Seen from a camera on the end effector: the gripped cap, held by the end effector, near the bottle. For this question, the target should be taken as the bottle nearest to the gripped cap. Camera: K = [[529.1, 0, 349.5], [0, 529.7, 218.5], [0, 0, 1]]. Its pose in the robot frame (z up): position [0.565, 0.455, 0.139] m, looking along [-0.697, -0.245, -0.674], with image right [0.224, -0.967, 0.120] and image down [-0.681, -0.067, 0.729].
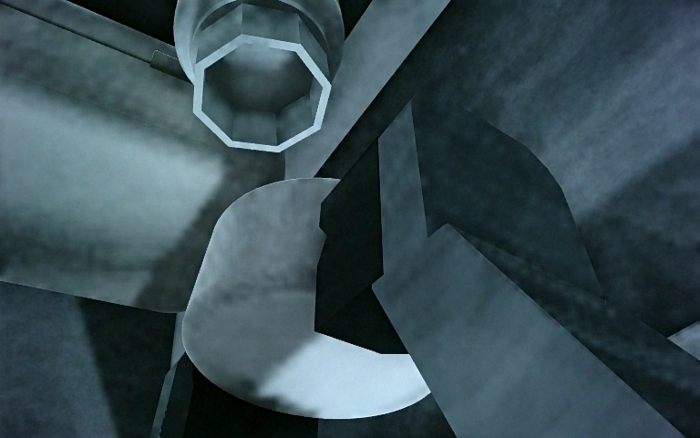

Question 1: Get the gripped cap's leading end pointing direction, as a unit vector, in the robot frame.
[0.02, -0.19, -0.98]

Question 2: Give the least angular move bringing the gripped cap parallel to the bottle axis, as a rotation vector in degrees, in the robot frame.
[11, 1, 0]

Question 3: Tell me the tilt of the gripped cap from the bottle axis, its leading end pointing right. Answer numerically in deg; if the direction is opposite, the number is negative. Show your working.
Leading end at [327, 263]
10 mm back along its center line: [318, 330]
If it were straight, that would be at [335, 331]
The difference has a component of 16.8 px left
At about 8.71 px/mm, that's 16.8 / 8.71 = 1.9 mm
Its tail end leans asin(1.9 / 10) = 11° that way, so its leading end points right
Answer: 11

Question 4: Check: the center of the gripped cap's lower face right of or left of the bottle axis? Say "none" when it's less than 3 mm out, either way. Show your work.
Leading end at [327, 263], bottle at [261, 99]
Gap along the axis ≈ 36.6 mm
Pushed straight on, it lands at [308, 98]
Its miss has a component of 46.5 px right
Scale that way ≈ 5.8 px/mm
Offset = 46.5 / 5.8 = 8.0 mm
Answer: right

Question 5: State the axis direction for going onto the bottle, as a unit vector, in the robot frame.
[0.00, 0.00, -1.00]

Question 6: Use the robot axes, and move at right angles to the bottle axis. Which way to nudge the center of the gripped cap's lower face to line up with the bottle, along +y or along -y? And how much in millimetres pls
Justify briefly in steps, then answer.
Move right ≈ -8.0 mm, along [0.19, -0.98, 0.00]
Move farther from the camera ≈ -0.2 mm, along [-0.98, -0.19, 0.00]
y: -8.0 × -0.98 + -0.2 × -0.19 = 7.9 mm
Answer: +y, 7.9 mm

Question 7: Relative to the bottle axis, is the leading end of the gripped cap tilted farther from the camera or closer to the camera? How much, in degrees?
farther, 1°
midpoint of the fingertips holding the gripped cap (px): [321, 269]
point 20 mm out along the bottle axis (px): [263, 177]
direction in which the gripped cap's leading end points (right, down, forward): [0.07, -0.72, 0.70]
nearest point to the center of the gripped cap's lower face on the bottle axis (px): [264, 266]
